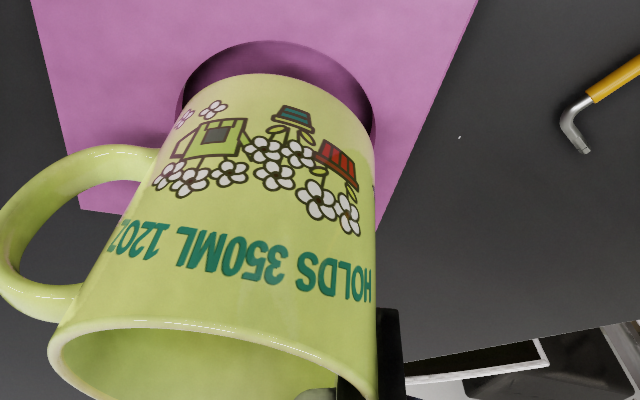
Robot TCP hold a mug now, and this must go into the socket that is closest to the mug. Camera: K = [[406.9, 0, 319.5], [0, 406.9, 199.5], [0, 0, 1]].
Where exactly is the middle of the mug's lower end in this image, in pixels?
(275, 160)
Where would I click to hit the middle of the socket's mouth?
(276, 139)
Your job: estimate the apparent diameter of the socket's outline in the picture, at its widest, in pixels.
202
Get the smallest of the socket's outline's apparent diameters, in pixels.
169
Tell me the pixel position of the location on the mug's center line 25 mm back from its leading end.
(264, 203)
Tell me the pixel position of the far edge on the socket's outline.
(268, 210)
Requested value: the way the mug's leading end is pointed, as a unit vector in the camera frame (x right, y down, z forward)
[0.09, -0.73, 0.68]
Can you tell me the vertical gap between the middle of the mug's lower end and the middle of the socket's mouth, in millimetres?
7.0
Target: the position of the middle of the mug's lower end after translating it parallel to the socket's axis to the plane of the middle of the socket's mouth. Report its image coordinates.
(276, 150)
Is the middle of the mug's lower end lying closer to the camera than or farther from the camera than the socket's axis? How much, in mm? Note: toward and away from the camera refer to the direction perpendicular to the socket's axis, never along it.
5.8 mm farther
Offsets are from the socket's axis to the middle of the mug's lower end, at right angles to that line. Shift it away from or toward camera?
Toward
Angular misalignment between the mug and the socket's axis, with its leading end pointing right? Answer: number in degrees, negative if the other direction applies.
5
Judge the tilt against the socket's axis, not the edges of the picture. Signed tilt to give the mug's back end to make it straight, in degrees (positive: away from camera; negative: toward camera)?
-6°
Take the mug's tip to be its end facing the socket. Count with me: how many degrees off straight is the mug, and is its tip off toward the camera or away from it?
6 degrees, toward the camera.
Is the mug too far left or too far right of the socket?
right
